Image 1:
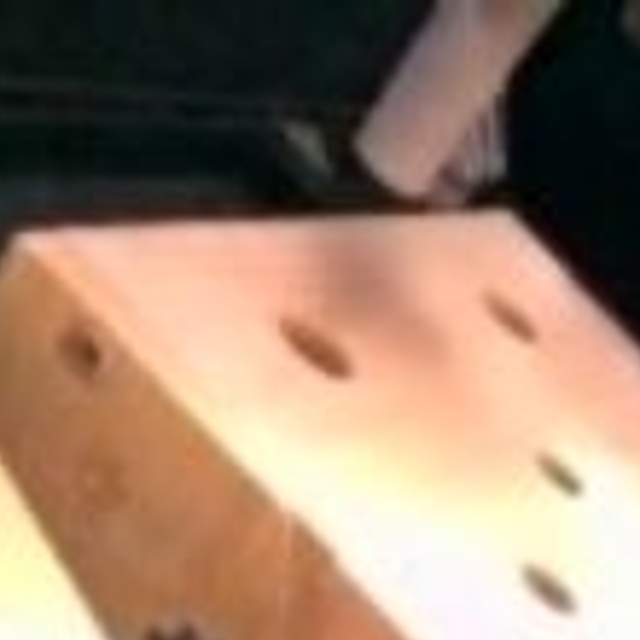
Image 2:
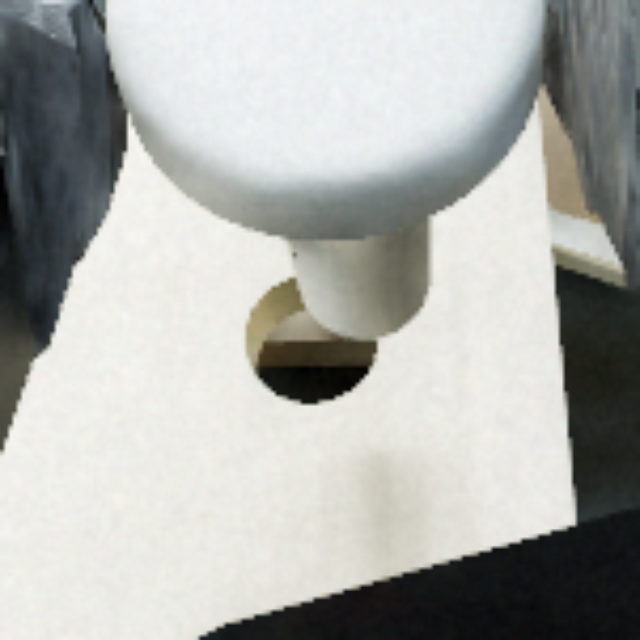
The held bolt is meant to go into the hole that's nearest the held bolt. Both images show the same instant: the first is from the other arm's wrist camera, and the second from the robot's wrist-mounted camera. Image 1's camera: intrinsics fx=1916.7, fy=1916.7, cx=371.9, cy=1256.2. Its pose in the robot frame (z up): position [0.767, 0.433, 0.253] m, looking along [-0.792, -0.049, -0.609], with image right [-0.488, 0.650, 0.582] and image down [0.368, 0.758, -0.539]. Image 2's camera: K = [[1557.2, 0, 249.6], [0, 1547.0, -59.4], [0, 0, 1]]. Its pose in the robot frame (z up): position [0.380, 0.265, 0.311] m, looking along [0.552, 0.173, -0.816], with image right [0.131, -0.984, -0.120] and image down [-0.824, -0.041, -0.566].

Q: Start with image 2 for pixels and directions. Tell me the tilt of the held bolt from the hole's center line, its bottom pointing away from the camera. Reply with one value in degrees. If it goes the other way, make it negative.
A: -1.0

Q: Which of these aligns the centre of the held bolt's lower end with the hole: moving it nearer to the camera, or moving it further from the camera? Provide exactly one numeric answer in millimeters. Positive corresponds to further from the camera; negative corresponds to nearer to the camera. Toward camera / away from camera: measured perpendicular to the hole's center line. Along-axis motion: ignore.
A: +6

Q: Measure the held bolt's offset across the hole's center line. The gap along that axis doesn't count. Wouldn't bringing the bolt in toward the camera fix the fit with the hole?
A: No

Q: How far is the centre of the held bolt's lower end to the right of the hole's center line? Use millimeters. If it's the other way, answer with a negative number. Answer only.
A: +7
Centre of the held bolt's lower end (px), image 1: (387, 170)
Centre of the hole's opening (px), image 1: (314, 345)
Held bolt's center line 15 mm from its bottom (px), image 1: (440, 89)
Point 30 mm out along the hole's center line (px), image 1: (416, 196)
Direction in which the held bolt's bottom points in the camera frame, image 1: [-0.58, 0.53, 0.62]
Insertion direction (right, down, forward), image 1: [-0.58, 0.54, 0.61]
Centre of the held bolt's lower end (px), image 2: (365, 278)
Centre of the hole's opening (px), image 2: (311, 337)
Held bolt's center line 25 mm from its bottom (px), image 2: (348, 168)
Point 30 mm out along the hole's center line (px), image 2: (286, 236)
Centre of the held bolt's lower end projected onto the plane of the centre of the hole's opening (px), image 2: (379, 370)
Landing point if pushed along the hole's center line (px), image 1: (293, 311)
